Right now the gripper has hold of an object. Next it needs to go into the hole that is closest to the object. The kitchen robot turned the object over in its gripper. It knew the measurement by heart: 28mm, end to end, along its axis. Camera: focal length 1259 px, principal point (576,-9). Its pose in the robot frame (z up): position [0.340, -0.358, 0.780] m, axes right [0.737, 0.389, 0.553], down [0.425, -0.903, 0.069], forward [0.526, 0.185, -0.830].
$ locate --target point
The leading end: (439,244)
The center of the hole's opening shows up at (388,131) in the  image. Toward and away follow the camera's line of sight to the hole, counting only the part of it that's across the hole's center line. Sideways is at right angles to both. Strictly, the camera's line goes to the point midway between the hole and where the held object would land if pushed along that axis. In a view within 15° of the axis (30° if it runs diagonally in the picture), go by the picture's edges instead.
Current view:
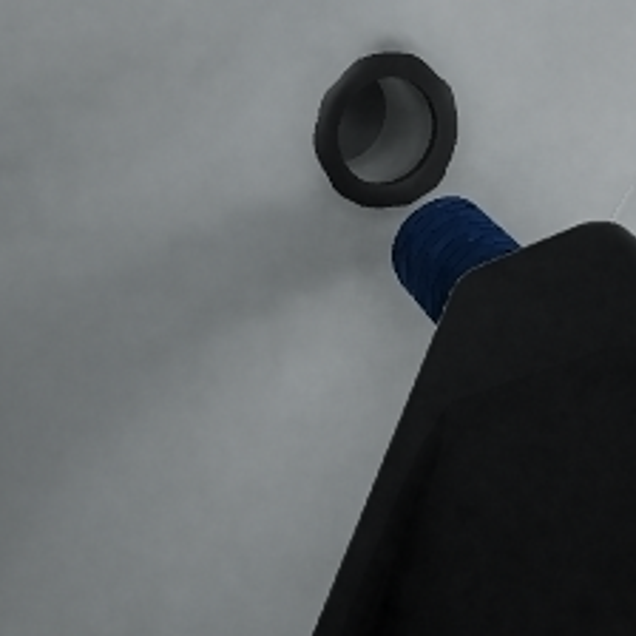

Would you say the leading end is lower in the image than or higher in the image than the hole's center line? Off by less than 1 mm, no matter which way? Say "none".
lower
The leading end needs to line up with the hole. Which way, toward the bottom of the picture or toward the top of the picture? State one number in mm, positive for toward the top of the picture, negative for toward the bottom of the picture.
6.5
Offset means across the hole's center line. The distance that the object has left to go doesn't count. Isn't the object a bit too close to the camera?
No
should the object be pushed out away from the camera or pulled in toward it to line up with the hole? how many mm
pulled in toward the camera, 4.0 mm
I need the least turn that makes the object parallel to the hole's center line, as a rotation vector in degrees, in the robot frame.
[-8, 2, 0]
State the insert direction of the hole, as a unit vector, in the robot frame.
[0.00, 0.00, -1.00]
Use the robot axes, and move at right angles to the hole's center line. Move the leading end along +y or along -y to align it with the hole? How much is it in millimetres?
+y, 6.5 mm
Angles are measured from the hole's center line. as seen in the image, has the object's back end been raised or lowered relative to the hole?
it's been lowered.
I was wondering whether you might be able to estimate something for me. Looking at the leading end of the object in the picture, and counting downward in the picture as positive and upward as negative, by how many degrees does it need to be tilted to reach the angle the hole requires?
+8°
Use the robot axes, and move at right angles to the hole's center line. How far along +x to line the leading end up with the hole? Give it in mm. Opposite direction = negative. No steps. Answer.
-4.0
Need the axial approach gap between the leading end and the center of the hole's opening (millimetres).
7.8 mm
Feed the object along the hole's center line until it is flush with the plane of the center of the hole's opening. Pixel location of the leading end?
(395,222)
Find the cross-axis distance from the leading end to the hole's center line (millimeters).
7.6 mm
